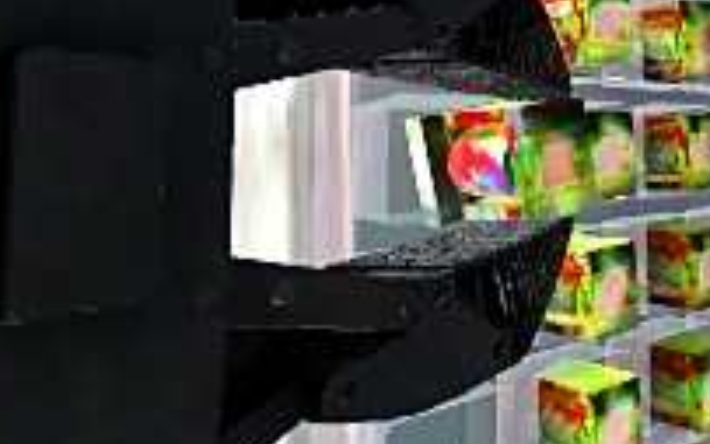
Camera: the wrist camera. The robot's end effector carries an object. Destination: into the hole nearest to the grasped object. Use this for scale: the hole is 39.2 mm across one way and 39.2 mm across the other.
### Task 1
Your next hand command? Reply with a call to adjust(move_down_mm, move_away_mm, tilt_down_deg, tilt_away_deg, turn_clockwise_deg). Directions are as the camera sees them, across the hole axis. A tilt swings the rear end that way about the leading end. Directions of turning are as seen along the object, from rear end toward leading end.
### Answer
adjust(-0.6, -0.9, -1, -2, 11)
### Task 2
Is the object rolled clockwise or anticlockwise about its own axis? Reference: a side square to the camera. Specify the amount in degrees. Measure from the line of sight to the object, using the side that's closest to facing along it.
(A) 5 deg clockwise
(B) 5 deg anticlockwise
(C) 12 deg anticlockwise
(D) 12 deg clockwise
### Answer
C
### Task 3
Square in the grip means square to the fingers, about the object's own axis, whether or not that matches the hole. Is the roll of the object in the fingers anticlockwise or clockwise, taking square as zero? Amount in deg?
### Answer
anticlockwise, 11 deg
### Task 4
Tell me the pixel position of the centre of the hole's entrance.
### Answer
(455, 157)
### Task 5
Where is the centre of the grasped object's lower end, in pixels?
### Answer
(464, 159)
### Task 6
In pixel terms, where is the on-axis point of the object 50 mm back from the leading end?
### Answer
(558, 157)
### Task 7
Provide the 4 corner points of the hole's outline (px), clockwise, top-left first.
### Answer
(387, 92), (514, 97), (515, 214), (386, 228)
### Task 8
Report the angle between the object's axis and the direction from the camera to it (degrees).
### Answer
28 deg
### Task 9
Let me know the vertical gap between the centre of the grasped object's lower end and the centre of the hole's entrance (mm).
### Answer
3.5 mm
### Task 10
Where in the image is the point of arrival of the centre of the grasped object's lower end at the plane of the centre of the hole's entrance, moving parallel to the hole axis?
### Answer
(458, 159)
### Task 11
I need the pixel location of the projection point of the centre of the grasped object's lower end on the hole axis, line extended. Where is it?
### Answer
(461, 157)
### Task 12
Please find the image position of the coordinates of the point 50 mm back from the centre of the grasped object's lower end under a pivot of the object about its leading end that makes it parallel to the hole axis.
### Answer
(553, 155)
